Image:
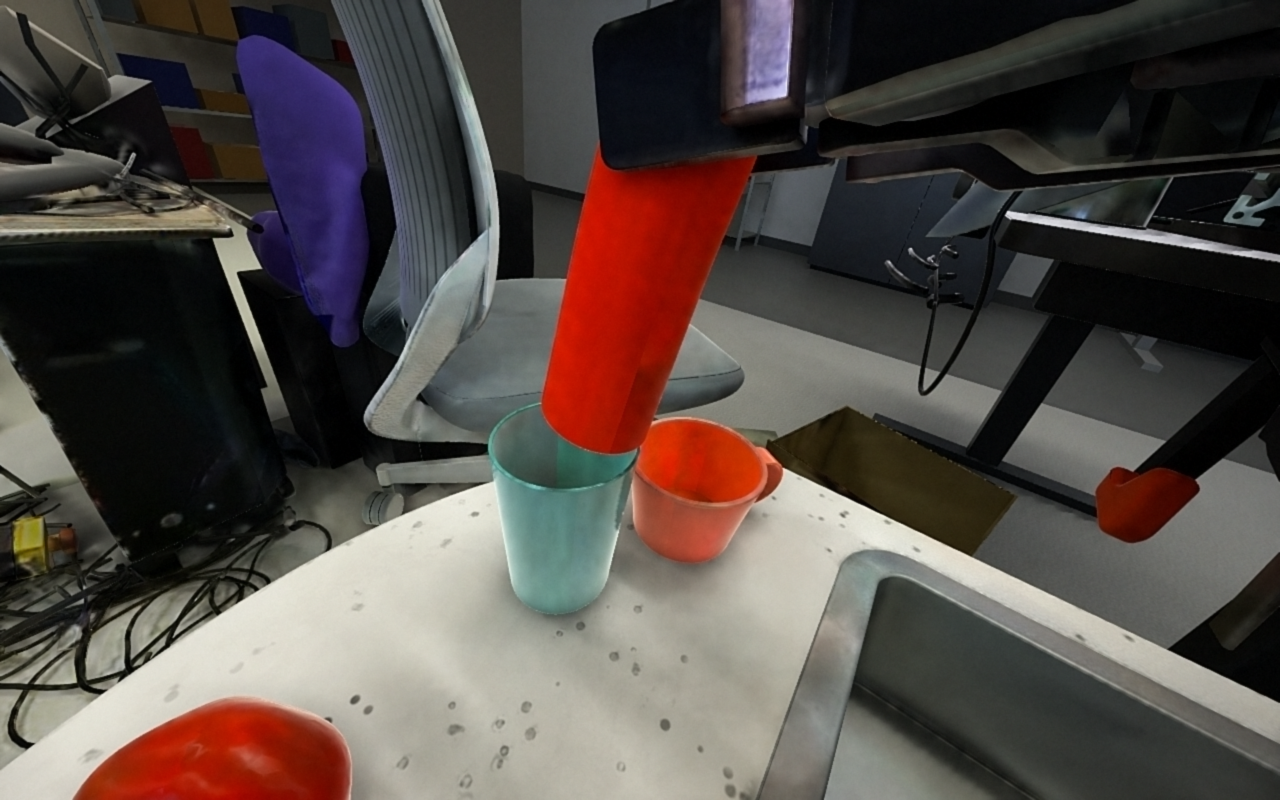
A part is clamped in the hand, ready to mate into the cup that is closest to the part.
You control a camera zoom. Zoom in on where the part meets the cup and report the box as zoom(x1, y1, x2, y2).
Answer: zoom(310, 10, 860, 560)
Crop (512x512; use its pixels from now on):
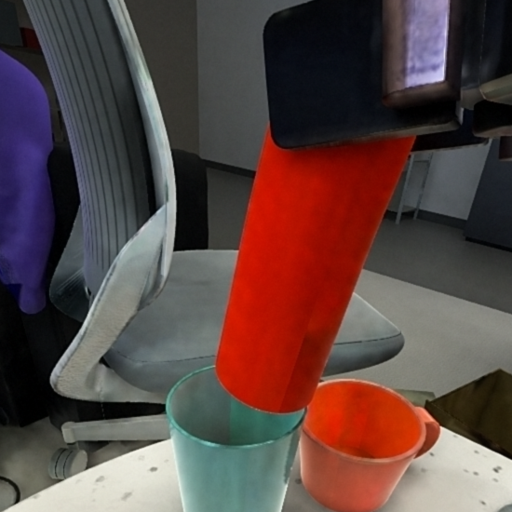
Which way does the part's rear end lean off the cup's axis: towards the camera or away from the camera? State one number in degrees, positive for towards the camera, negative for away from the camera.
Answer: +2.2
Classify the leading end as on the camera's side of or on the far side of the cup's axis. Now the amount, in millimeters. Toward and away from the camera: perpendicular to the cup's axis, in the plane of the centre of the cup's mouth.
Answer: Camera's side, 2 mm
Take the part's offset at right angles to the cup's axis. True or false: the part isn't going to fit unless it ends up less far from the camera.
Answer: False
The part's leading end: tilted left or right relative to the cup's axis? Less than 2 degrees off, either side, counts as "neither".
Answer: Left
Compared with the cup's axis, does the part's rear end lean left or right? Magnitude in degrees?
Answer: Right, 14.7 degrees
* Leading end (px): (264, 379)
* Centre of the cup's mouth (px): (239, 399)
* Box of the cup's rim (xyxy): [169, 364, 304, 446]
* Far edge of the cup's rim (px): (243, 363)
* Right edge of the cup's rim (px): (306, 402)
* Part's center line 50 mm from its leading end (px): (323, 237)
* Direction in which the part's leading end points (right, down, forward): [-0.37, 0.79, 0.50]
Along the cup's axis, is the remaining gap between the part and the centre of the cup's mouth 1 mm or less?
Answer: No
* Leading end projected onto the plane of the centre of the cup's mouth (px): (263, 403)
